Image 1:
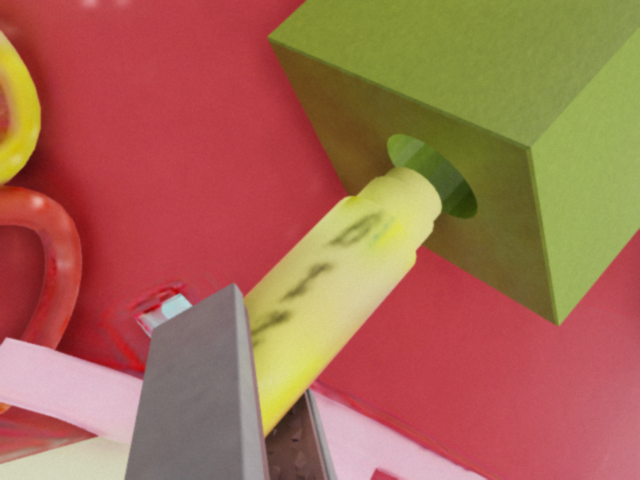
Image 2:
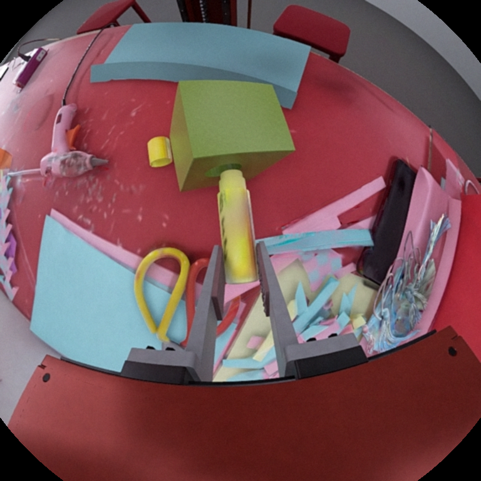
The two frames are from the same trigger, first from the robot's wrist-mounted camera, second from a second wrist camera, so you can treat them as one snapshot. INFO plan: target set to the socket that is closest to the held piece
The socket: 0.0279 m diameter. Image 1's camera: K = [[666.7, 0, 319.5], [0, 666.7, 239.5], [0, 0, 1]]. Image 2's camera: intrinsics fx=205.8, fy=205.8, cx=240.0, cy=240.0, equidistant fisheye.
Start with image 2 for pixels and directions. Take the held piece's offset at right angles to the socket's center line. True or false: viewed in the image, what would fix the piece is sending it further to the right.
False

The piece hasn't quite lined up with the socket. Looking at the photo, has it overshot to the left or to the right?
It has overshot to the right.

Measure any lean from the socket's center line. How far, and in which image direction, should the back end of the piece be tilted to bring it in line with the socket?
7° to the right

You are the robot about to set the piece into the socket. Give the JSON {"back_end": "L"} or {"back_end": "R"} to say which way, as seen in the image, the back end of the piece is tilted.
{"back_end": "L"}

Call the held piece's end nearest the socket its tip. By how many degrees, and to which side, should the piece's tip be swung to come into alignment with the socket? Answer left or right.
7 degrees, left

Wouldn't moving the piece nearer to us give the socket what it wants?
Yes

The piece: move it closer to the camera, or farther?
Closer

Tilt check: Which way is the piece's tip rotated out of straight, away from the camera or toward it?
The tip is rotated 12° away from the camera.
